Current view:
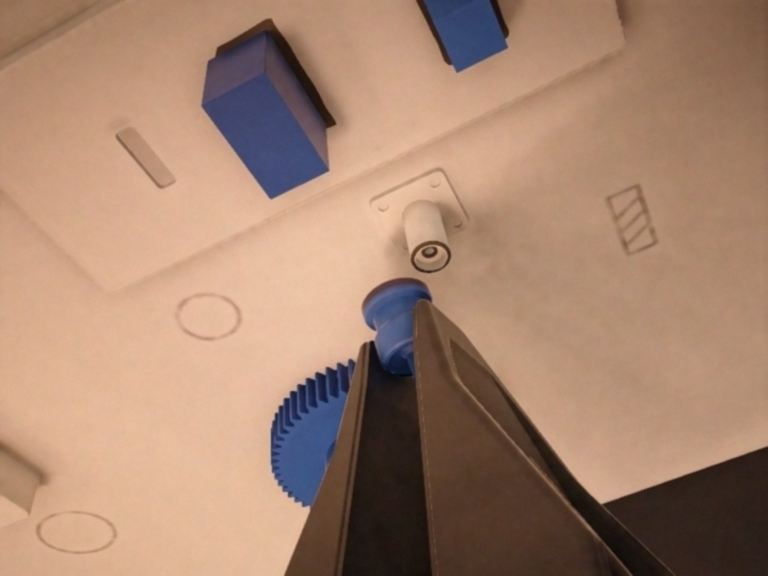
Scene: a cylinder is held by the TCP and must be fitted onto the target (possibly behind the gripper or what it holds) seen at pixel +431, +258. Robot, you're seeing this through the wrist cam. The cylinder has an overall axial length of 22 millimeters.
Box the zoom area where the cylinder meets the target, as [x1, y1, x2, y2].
[280, 180, 490, 390]
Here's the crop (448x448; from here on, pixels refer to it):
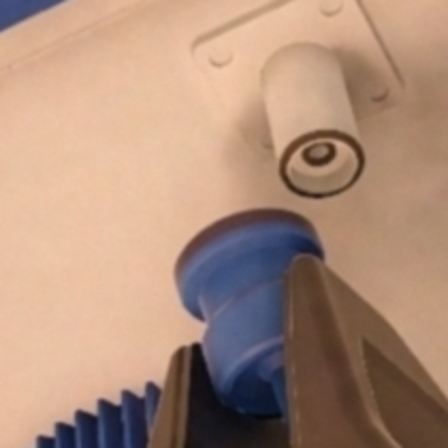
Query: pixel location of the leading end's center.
(244, 255)
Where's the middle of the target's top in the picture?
(322, 167)
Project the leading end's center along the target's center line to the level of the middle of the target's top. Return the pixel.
(239, 226)
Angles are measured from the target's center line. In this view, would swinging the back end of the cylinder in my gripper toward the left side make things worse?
No
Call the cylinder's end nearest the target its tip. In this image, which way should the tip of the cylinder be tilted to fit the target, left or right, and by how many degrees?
Right, 8 degrees
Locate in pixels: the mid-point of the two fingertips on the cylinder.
(288, 336)
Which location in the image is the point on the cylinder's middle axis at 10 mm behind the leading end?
(274, 336)
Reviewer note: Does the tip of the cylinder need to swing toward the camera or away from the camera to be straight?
The tip needs to swing 11° away from the camera.
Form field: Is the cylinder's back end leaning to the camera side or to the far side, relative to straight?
The back end leans 11° to the far side.
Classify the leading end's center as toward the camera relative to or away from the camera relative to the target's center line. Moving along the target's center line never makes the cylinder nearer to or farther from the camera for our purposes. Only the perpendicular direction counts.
Away
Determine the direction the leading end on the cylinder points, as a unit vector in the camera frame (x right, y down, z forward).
[-0.27, -0.75, 0.60]
